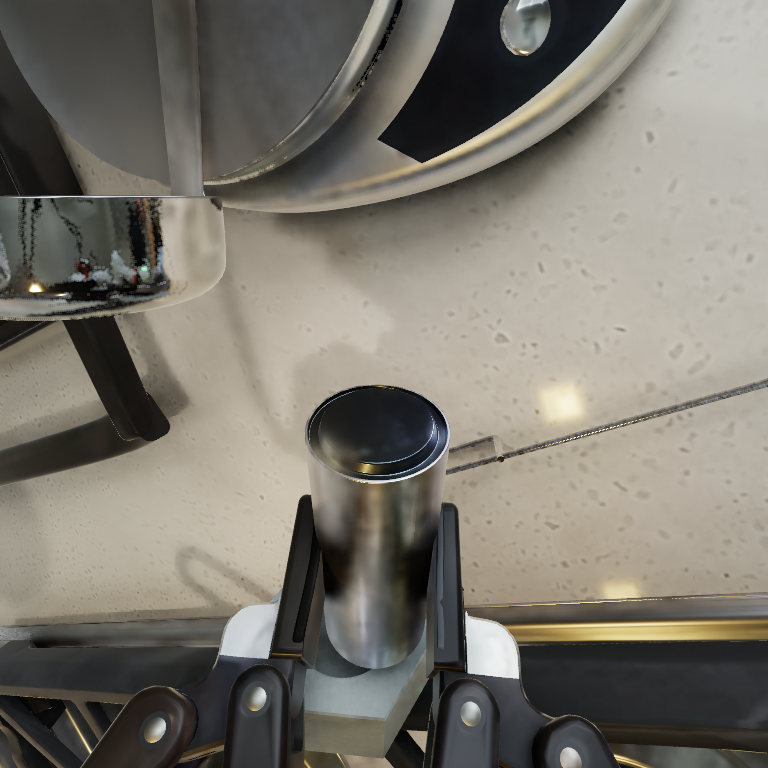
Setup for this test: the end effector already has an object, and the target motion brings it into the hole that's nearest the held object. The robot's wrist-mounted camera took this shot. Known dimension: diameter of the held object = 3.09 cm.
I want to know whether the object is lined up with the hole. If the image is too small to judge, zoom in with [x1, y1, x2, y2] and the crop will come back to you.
[80, 270, 530, 720]
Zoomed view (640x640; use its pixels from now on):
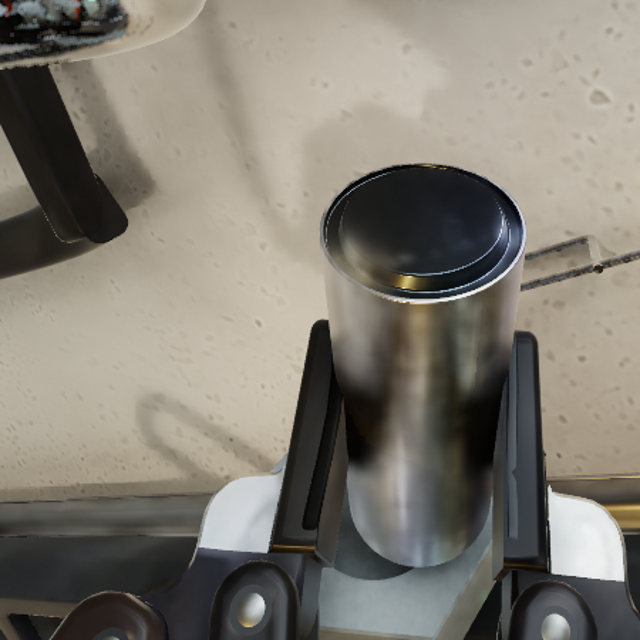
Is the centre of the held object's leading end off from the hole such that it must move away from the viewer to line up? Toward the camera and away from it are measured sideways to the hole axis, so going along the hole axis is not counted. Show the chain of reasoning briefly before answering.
Leading end at (420, 491), hole at (377, 502)
Gap along the axis ≈ 5.4 mm
Pushed straight in, it lands at (419, 504)
Its miss has a component of 3.5 px toward the viewer
Scale that way ≈ 4.44 px/mm
Offset = 3.5 / 4.44 = 0.8 mm
=> Yes
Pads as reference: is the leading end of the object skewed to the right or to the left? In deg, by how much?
0°
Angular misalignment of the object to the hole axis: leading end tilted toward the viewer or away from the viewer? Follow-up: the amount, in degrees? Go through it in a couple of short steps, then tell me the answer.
Leading end at (420, 491)
50 mm back along its center line: (421, 346)
If it were straight, that would be at (421, 343)
The difference has a component of 2.8 px toward the viewer
At about 4.6 px/mm, that's 2.8 / 4.6 = 0.6 mm
Its back end leans asin(0.6 / 50) = 1° that way, so its leading end points away from the viewer
=> 1° away
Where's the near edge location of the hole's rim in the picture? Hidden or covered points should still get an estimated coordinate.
(377, 580)
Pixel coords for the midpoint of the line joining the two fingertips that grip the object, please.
(426, 341)
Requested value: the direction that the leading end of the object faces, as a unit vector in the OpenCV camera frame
[-0.02, 0.80, 0.60]
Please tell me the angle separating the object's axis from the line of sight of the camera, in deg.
27
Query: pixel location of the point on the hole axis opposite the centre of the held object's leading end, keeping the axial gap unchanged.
(376, 490)
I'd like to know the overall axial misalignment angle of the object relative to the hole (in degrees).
1
